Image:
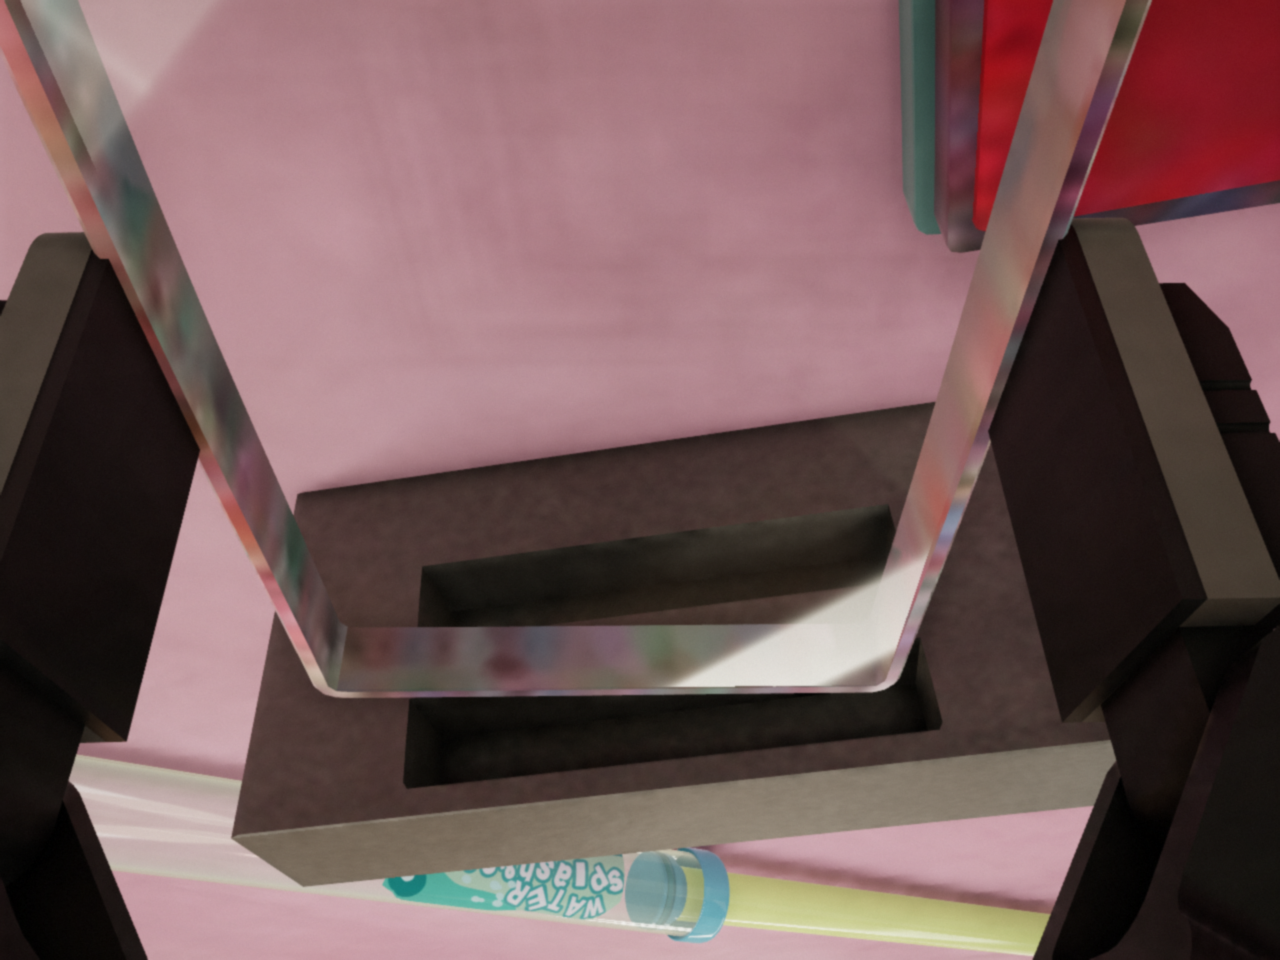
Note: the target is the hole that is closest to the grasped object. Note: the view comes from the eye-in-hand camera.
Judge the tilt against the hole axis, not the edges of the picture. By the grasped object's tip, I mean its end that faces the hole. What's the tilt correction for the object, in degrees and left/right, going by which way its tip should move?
12° right
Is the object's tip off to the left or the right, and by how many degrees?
The left, 12°
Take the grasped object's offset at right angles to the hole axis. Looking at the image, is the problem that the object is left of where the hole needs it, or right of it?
It's left of it.
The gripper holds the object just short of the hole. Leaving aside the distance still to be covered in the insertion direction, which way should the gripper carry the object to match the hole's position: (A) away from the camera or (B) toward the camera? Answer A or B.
A
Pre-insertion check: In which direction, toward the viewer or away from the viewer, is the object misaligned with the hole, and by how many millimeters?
Toward the viewer, 1.8 mm
